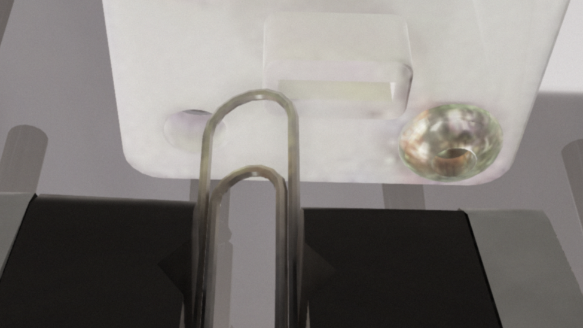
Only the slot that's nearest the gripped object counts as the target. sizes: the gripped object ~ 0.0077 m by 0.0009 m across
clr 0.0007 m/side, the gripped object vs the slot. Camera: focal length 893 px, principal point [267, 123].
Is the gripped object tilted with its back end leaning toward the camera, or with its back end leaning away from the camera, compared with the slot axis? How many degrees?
0°

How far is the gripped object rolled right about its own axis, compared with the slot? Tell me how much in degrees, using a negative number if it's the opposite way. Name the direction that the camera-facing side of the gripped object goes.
-20

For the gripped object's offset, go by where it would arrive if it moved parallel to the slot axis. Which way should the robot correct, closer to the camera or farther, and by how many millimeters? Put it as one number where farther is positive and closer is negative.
+4.0 mm

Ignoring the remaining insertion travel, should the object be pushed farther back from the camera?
Yes.

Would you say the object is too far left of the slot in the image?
Yes

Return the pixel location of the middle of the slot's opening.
[336, 91]

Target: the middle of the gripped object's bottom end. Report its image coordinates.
[251, 91]

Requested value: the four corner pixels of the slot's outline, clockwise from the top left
[279, 80], [395, 83], [392, 102], [278, 99]

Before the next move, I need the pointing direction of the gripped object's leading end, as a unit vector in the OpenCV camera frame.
[0.01, -0.74, 0.67]

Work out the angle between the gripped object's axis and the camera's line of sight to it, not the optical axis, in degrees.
46°

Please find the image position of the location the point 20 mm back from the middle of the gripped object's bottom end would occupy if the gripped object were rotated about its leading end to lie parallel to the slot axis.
[244, 316]
